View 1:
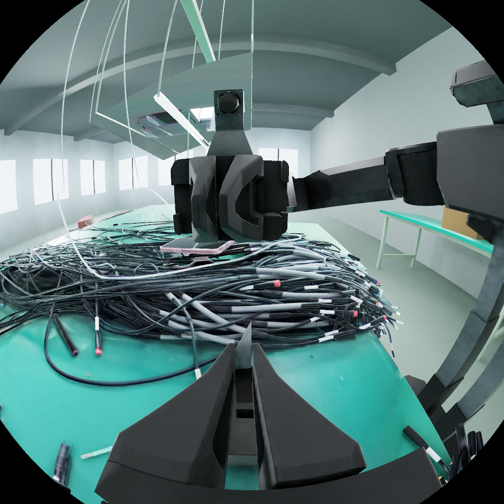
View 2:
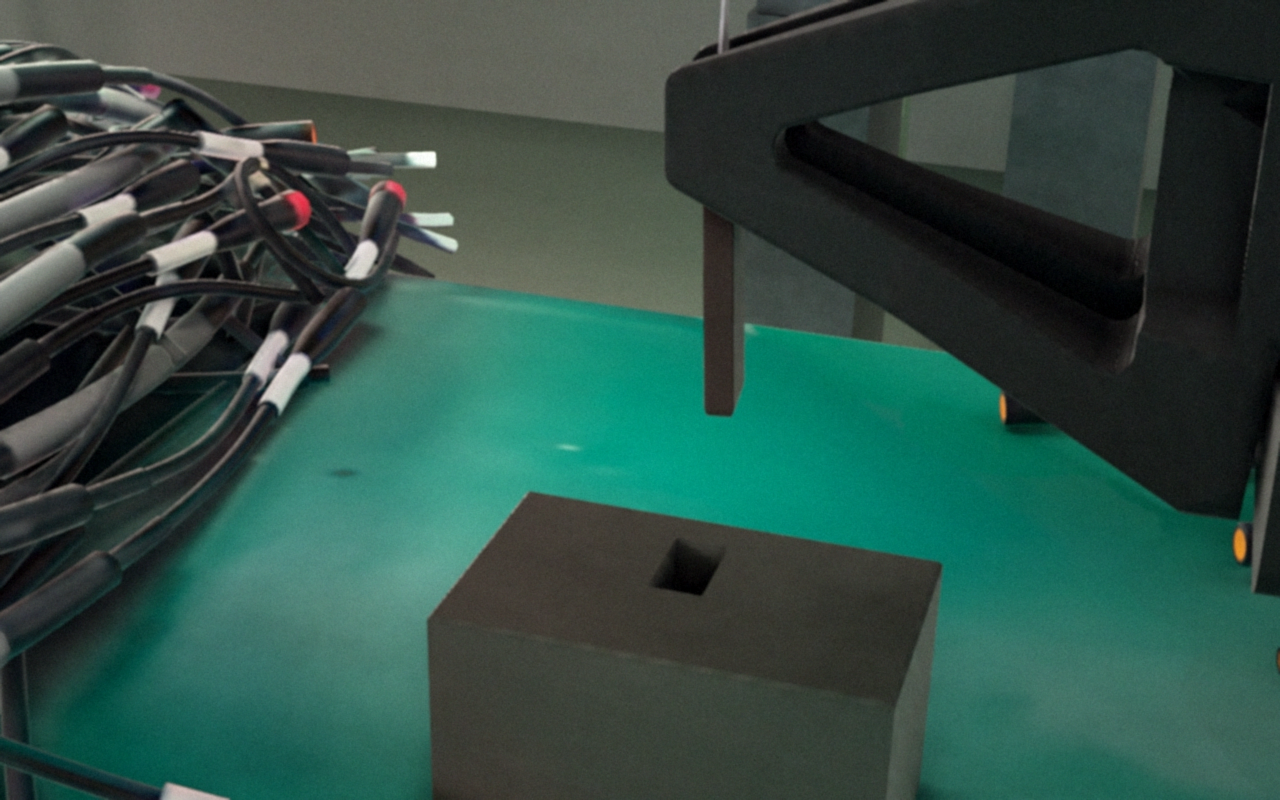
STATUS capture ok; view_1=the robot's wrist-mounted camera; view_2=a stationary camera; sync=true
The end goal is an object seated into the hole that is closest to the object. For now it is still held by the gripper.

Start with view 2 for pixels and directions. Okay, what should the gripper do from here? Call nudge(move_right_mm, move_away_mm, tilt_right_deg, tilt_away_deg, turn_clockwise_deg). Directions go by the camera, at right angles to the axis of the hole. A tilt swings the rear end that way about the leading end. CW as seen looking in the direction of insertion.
nudge(-3.9, 1.2, 3, 0, 6)
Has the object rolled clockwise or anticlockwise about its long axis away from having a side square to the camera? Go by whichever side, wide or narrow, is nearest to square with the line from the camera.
Clockwise
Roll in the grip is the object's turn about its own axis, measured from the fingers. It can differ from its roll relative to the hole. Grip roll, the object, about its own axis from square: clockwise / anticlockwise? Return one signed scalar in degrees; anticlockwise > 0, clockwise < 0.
6
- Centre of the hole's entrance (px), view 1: [246, 413]
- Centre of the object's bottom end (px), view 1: [245, 401]
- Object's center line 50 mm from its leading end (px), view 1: [243, 344]
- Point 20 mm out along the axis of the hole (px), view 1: [245, 400]
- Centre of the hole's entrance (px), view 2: [689, 566]
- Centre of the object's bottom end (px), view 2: [724, 404]
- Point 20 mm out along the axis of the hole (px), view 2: [694, 439]
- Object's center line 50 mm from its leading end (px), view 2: [723, 36]
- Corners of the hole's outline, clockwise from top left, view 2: [676, 537], [729, 546], [702, 596], [646, 586]
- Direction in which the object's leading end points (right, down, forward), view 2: [0.02, 0.91, 0.42]
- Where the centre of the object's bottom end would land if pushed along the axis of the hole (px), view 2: [716, 571]
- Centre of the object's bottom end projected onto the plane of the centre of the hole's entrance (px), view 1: [245, 418]
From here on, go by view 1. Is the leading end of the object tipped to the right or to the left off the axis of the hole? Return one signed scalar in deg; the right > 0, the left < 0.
0
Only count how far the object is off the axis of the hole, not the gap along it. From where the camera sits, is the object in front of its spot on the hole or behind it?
in front
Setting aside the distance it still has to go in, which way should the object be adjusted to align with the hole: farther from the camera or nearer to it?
Farther
